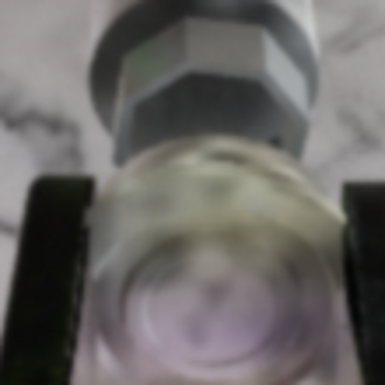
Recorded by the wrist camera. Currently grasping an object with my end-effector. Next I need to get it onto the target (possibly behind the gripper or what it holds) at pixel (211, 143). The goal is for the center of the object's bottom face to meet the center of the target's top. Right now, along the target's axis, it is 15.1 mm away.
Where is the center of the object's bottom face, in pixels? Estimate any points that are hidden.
(212, 242)

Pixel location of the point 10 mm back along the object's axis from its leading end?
(212, 297)

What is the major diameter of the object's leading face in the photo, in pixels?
257 px

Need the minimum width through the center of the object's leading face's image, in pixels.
208 px

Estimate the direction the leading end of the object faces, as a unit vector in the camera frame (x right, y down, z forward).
[-0.01, -0.56, 0.83]

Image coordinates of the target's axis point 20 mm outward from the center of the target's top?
(215, 252)

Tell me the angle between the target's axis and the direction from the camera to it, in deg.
36°

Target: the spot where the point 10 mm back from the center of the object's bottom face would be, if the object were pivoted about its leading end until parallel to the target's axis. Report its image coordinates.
(215, 302)

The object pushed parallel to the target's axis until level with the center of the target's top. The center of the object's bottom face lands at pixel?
(209, 161)

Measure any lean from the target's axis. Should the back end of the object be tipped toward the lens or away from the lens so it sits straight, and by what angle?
Away from the lens, 4°

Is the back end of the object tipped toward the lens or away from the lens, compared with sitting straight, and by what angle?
Toward the lens, 4°

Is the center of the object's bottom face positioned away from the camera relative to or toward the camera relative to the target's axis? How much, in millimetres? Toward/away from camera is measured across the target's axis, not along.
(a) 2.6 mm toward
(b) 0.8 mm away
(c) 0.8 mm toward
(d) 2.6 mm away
d

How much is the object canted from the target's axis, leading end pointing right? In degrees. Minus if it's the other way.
+1
